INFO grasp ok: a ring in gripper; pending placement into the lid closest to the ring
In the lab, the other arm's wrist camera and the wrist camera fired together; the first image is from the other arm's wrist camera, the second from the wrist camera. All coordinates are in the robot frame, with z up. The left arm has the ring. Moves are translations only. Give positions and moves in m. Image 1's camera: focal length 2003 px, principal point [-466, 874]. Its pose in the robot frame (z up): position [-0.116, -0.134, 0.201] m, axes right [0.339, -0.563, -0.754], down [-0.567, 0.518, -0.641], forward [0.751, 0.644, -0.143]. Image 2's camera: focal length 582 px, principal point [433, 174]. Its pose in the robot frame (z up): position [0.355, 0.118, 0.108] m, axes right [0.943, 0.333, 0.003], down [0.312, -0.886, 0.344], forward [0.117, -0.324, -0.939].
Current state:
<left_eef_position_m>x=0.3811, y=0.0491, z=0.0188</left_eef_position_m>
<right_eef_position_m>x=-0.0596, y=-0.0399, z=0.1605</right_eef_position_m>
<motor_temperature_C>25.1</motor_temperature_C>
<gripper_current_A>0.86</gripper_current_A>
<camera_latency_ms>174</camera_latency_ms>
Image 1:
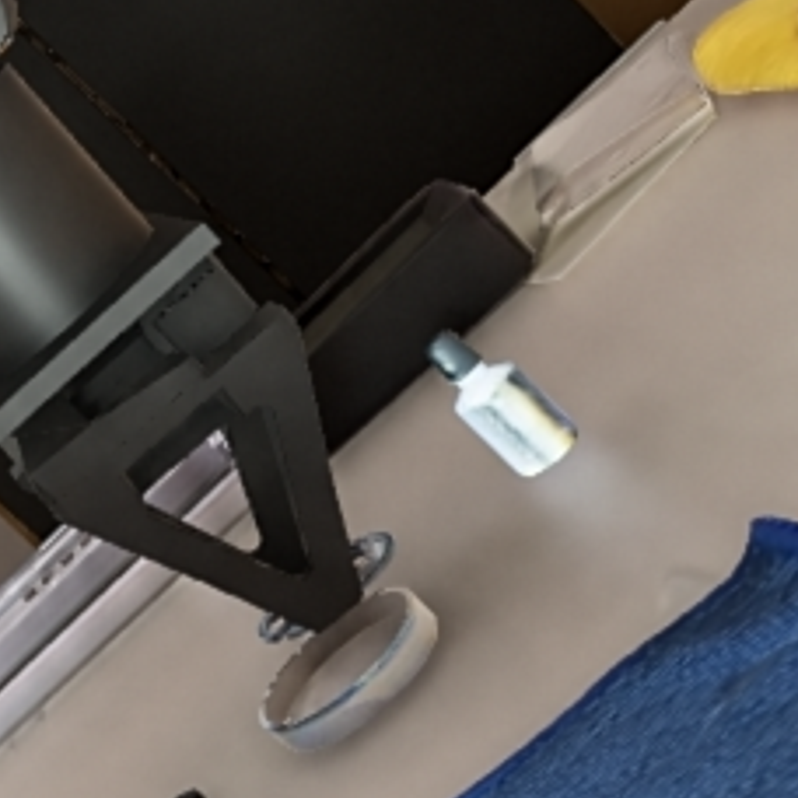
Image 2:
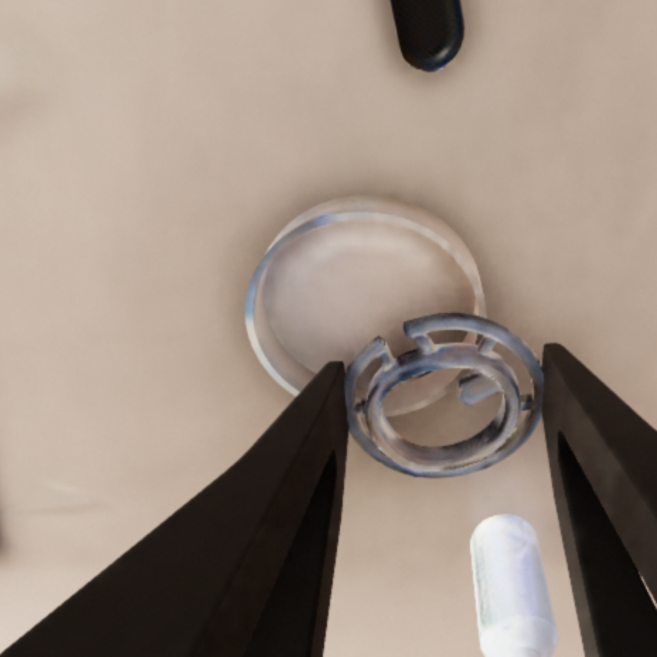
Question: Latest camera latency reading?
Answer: 174 ms

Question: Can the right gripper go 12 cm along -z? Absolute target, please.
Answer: x=-0.0596, y=-0.0399, z=0.0405
